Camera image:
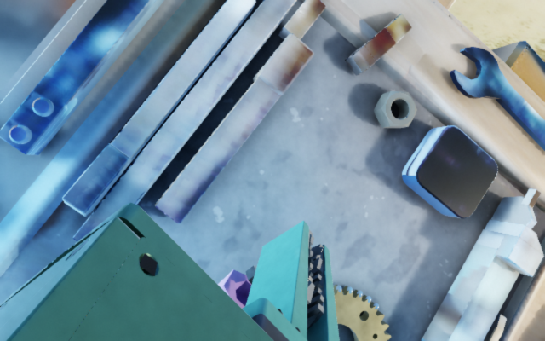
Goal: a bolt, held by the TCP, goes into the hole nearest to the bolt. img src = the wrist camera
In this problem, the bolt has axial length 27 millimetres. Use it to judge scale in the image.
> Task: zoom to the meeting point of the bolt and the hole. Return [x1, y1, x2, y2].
[200, 241, 300, 341]
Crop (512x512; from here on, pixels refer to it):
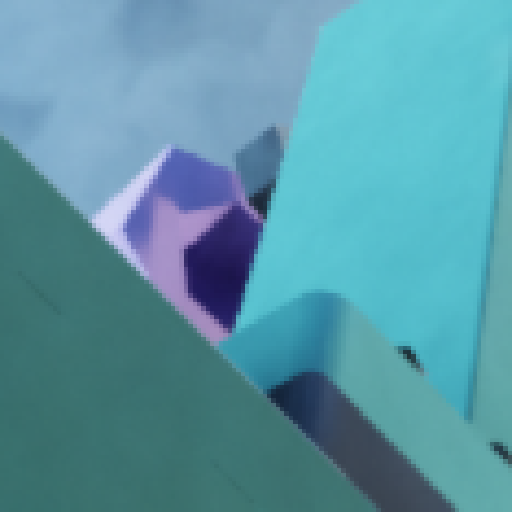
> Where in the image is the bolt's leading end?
(271, 201)
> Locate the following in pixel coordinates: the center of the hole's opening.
(246, 276)
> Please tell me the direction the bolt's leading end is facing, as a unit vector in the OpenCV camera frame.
[-0.77, 0.62, 0.14]
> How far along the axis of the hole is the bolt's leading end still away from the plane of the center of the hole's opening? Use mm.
5 mm
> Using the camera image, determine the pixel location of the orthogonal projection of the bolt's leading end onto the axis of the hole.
(280, 245)
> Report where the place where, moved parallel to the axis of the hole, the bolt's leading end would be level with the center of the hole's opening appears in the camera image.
(238, 232)
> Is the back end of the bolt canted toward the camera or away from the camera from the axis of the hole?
Away
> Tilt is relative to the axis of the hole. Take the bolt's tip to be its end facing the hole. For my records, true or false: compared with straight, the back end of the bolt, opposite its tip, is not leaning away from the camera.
False
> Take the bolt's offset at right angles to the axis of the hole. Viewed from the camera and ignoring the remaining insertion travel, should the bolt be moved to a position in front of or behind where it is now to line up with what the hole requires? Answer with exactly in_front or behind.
in_front
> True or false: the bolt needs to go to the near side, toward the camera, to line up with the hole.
True
